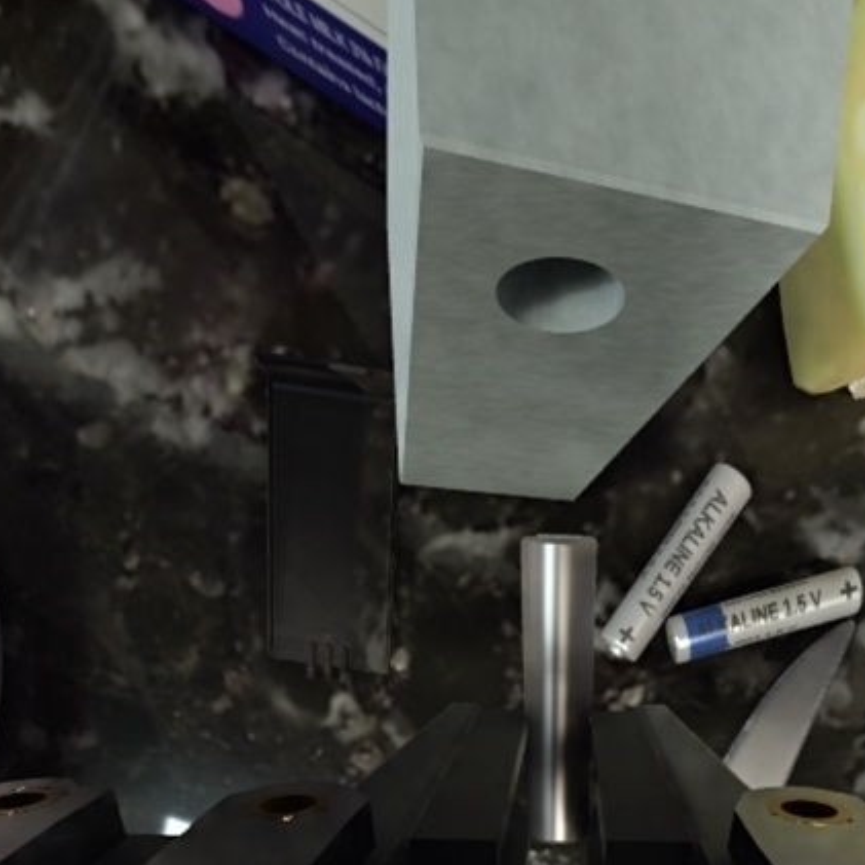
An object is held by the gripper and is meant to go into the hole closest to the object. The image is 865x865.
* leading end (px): [559, 535]
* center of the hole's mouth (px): [560, 298]
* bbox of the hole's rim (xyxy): [495, 257, 624, 332]
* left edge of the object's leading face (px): [520, 535]
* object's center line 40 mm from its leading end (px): [558, 813]
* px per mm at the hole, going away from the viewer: 5.0
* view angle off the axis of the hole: 65°
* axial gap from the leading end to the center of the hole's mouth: 22.9 mm
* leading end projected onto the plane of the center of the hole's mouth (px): [562, 329]
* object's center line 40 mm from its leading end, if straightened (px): [554, 828]
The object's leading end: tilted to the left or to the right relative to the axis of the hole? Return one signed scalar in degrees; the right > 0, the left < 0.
-1
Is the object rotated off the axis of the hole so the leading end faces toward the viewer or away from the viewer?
toward
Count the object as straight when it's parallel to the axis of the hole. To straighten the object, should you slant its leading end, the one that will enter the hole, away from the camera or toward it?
away
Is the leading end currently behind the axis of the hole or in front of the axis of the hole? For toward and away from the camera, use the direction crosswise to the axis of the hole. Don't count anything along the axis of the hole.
behind
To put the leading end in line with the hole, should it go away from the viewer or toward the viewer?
toward
